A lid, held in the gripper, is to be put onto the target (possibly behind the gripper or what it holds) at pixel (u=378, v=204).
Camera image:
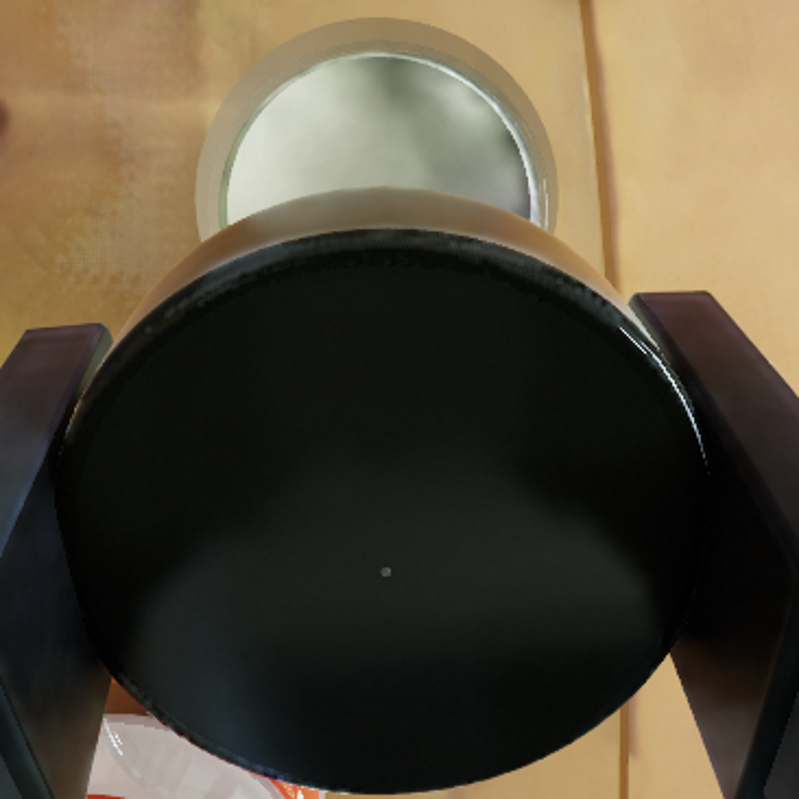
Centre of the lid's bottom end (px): [382, 477]
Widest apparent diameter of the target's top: 304 px
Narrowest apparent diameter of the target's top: 296 px
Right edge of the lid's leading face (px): [668, 472]
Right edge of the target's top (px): [531, 205]
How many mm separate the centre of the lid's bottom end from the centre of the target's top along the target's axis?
Can't tell exactly when looking along the axis: probably 38 to 51 mm. A side view would help.
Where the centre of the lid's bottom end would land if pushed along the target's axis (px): [389, 409]
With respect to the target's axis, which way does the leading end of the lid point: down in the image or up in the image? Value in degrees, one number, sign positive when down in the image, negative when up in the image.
-19
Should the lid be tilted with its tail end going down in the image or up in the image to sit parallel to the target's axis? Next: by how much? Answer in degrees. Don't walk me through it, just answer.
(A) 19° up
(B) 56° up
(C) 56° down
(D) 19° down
A
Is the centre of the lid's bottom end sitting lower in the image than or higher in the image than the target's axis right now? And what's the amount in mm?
Lower, 25.2 mm
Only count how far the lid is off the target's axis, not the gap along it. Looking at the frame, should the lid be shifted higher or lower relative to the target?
Higher
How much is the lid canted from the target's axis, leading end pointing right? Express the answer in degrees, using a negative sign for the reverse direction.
-2
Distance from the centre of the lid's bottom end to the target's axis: 25.2 mm
